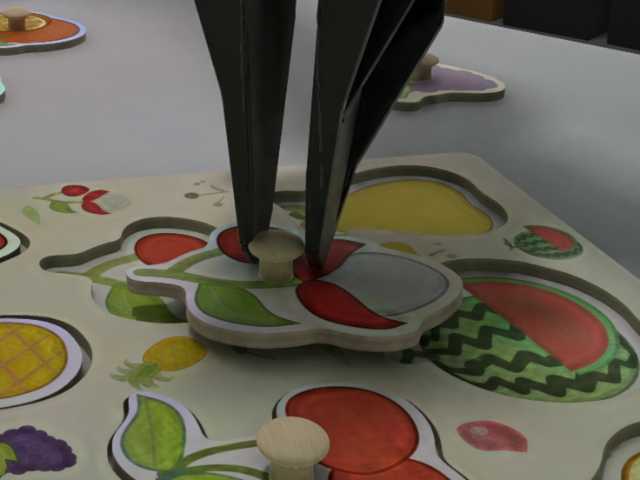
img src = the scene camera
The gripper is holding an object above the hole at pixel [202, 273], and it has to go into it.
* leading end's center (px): (294, 292)
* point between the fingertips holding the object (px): (278, 246)
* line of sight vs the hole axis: 63.4 degrees
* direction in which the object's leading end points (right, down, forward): [0.00, 0.95, 0.30]
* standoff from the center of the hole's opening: 4.3 mm
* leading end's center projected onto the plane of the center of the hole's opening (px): (293, 309)
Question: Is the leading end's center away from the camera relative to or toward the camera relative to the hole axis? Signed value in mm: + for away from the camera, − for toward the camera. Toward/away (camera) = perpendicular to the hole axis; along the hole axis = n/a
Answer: -16.8
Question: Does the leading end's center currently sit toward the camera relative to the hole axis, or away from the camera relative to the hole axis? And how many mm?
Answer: toward, 16.8 mm
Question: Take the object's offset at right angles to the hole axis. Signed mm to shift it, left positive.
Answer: 22.3 mm
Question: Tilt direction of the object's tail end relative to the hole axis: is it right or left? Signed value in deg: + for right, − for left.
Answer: -0.8
